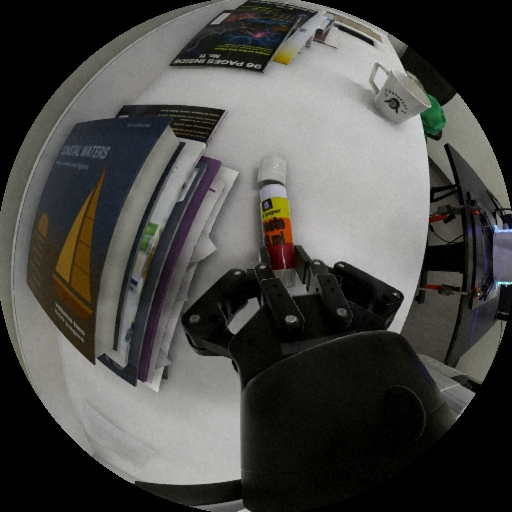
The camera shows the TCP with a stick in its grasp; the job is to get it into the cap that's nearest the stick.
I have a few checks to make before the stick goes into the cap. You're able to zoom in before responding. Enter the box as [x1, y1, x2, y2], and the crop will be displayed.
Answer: [200, 170, 330, 300]
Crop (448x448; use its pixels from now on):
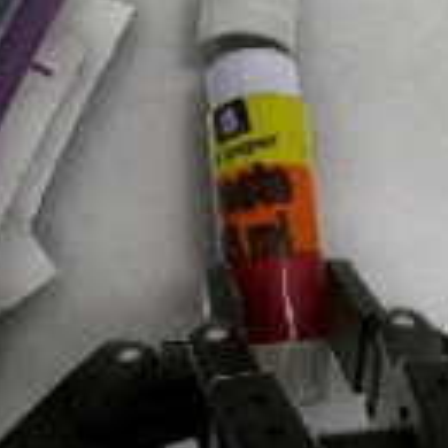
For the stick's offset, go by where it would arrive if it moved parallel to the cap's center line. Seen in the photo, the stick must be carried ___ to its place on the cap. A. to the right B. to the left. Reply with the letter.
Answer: B
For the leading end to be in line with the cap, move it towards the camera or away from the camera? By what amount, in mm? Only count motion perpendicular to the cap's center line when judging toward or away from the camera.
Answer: Hard to tell from this view: somewhere between 4 mm towards and 7 mm away. A closer look or another angle would help.
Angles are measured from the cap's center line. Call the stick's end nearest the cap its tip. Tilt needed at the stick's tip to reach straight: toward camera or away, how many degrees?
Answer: Toward, 3°
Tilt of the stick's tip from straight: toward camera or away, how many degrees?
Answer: Away, 3°
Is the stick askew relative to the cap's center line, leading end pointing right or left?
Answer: Left
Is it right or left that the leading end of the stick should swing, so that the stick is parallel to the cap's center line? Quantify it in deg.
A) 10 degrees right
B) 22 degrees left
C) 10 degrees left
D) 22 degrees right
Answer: A
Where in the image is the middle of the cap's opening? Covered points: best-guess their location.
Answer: [245, 52]
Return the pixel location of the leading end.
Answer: [250, 64]
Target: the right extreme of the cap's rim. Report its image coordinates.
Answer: [288, 56]
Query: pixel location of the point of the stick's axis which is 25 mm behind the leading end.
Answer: [259, 140]
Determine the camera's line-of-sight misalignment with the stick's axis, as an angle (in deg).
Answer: 65
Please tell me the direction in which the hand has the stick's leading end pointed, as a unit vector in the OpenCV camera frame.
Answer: [-0.08, -0.99, 0.07]
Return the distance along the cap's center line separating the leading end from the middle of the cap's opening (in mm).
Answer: 4
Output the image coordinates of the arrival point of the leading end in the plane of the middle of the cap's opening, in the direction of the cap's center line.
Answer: [251, 52]
